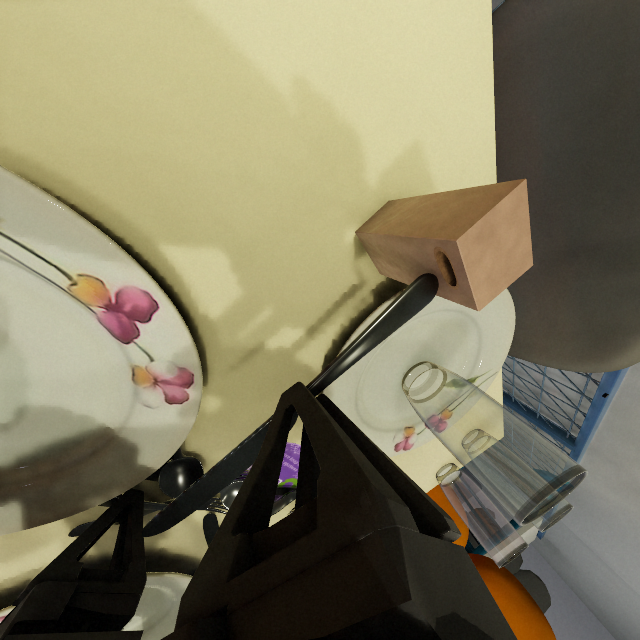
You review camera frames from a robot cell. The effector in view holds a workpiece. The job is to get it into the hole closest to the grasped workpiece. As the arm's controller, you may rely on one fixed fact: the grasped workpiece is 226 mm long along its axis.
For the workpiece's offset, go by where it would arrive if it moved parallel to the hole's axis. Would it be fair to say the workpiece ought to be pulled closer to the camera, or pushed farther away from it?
pulled
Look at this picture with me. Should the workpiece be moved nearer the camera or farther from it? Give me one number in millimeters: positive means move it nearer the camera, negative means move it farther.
+12.9 mm
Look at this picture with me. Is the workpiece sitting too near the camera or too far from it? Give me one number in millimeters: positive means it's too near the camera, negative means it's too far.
-12.9 mm
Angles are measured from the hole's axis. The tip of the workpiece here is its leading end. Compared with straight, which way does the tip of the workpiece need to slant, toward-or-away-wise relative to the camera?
Toward the camera
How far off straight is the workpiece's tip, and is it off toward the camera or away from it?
3°, away from the camera
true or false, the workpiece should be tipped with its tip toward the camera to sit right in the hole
true
